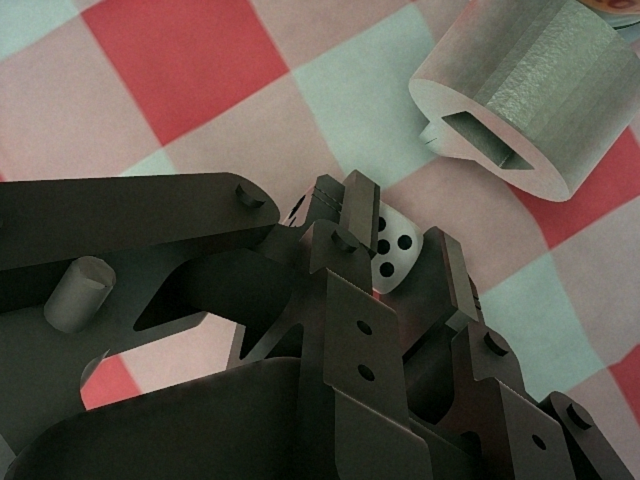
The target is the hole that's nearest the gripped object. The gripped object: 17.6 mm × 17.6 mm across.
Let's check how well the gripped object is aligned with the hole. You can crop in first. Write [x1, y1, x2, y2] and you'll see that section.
[300, 0, 600, 300]
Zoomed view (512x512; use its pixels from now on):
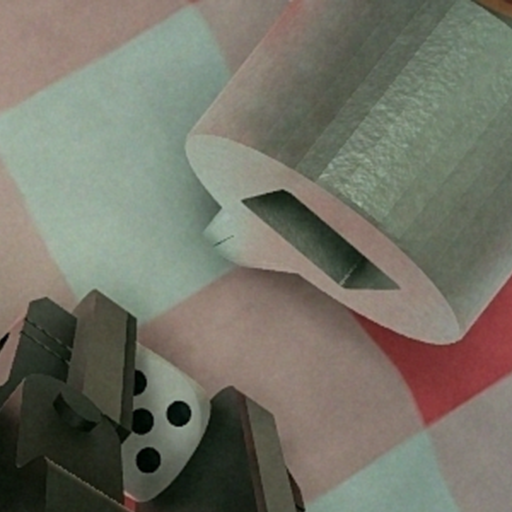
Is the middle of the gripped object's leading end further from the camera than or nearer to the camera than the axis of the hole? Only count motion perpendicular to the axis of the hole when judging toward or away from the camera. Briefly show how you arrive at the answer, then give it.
Leading end at (158, 365), hole at (316, 242)
Gap along the axis ≈ 23.6 mm
Pushed straight in, it lands at (263, 232)
Its miss has a component of 23.9 px further from the camera
Scale that way ≈ 1.79 px/mm
Offset = 23.9 / 1.79 = 13.4 mm
Answer: Further
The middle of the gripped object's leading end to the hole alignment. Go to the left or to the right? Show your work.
Leading end at (158, 365), hole at (316, 242)
Gap along the axis ≈ 23.6 mm
Pushed straight in, it lands at (263, 232)
Its miss has a component of 48.8 px to the left
Scale that way ≈ 7.51 px/mm
Offset = 48.8 / 7.51 = 6.5 mm
Answer: Right
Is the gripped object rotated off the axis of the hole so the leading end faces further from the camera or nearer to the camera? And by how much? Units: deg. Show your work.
If it were straight, the gripped object would be seen about 85° from end-on
It's seen about 82° from end-on
Its back end leans 85 - 82 = 3° nearer to the camera, so its leading end points further from the camera
Answer: 3° further
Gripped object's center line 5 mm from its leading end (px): (139, 395)
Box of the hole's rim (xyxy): [238, 188, 404, 289]
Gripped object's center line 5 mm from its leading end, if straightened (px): (136, 393)
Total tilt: 6°
